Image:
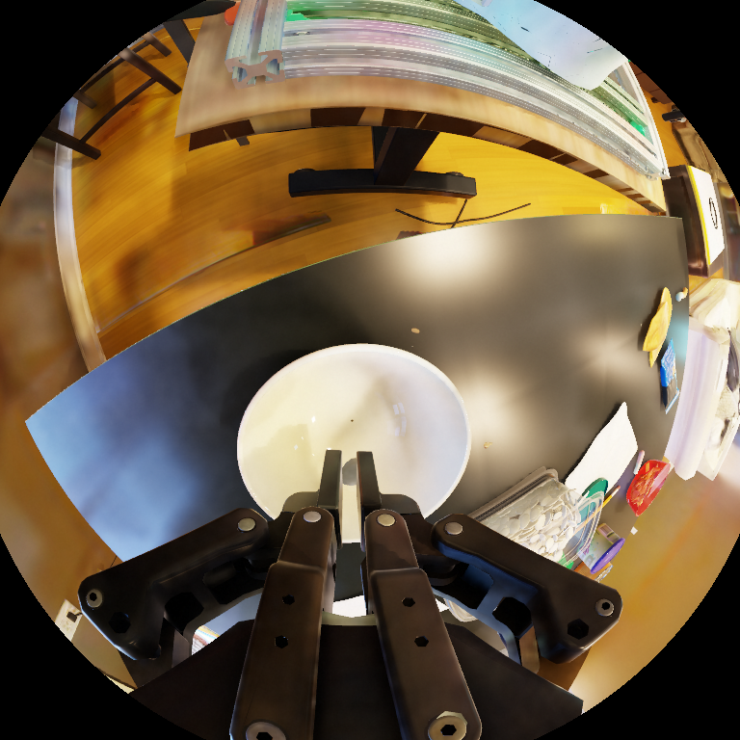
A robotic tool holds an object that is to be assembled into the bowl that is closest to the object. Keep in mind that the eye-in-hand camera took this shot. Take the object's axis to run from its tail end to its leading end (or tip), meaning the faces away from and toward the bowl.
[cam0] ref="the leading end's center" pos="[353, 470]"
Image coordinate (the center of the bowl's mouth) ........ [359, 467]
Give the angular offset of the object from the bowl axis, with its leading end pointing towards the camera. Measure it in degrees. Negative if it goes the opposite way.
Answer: +17.1
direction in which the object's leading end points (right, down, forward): [-0.12, -0.56, 0.82]
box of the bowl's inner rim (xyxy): [242, 352, 467, 540]
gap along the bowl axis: 8 mm
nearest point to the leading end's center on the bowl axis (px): [362, 477]
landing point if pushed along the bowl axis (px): [351, 459]
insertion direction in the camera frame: [-0.16, -0.28, 0.95]
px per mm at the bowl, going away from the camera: 1.7

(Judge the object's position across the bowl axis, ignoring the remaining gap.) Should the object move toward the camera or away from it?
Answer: away
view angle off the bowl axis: 37.2°
